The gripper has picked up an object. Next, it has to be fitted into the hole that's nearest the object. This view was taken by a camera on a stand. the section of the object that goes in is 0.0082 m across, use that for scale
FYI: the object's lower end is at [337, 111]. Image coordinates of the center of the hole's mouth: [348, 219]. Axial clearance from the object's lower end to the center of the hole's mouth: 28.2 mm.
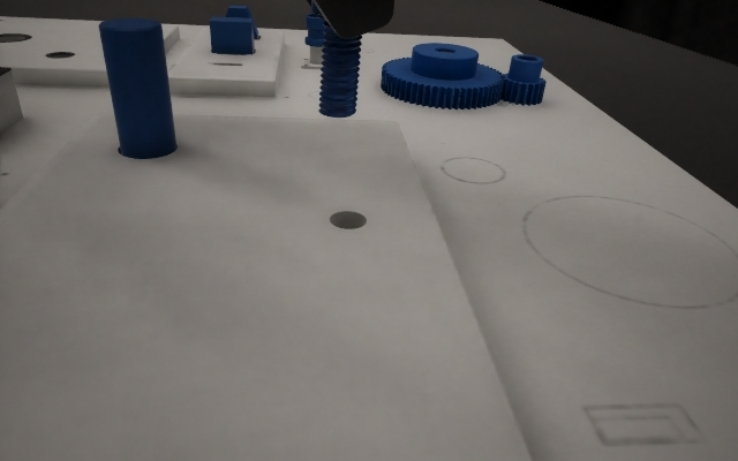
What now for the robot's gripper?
Move the object 4 mm to the right and 3 mm further from the camera. Then push it straight in.
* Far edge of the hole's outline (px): [348, 210]
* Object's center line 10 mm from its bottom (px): [340, 65]
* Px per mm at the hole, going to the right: 4.0
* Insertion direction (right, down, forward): [-0.06, 0.86, 0.50]
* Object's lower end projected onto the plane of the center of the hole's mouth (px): [333, 224]
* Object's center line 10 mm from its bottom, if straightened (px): [338, 65]
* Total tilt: 2 degrees
